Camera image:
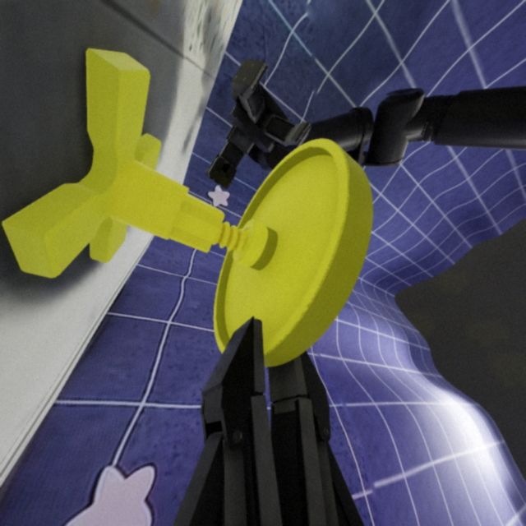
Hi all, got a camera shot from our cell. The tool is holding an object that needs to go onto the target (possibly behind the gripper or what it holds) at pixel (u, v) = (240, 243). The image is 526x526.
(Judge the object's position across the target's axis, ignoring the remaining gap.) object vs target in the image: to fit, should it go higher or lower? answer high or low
low
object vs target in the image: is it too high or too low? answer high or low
high
